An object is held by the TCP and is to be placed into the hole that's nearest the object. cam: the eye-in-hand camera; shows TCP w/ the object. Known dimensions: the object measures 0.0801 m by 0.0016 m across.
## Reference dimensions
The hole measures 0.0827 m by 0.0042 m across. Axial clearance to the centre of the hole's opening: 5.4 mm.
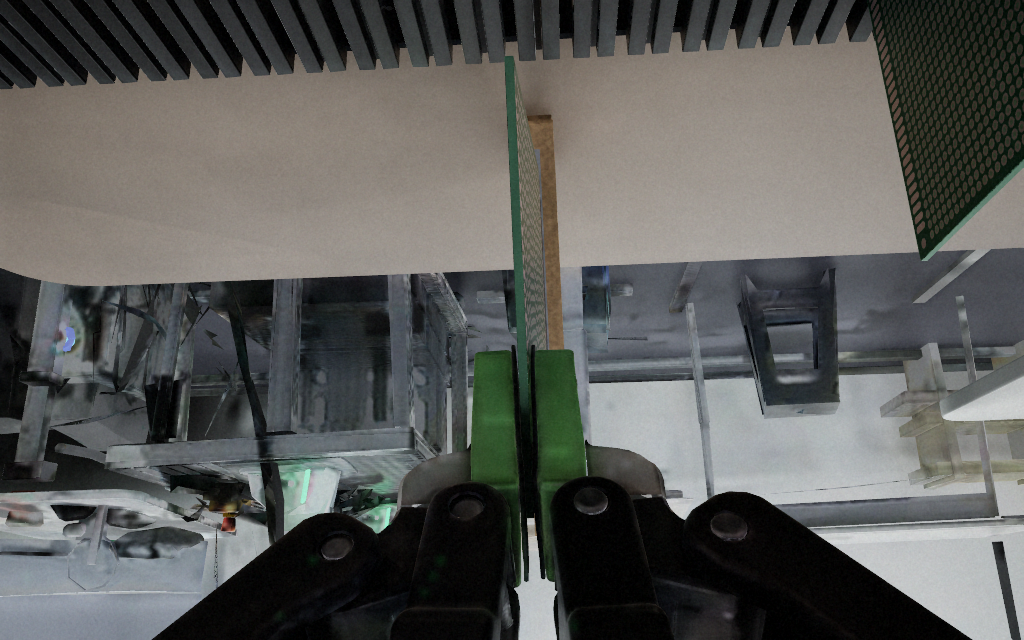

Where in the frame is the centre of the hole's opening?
(539, 307)
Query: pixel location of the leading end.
(541, 295)
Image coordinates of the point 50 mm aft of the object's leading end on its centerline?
(535, 293)
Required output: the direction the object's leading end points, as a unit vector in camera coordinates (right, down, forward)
[0.07, -0.02, 1.00]
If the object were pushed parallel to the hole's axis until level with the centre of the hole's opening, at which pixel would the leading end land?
(541, 295)
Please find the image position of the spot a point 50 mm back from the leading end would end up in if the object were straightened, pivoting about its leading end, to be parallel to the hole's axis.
(538, 284)
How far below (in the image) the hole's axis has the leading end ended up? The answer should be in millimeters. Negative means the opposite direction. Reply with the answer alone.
-3.8
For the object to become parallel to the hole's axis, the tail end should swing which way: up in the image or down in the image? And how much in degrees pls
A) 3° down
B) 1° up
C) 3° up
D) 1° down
C
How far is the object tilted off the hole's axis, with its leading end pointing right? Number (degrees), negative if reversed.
1
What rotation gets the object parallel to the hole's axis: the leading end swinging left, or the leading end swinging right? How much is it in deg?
left, 1°
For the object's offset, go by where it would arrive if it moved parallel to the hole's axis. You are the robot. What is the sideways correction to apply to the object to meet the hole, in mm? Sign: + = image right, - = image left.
-0.8 mm
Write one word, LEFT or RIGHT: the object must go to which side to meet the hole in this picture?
LEFT
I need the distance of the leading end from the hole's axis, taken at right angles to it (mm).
3.9 mm
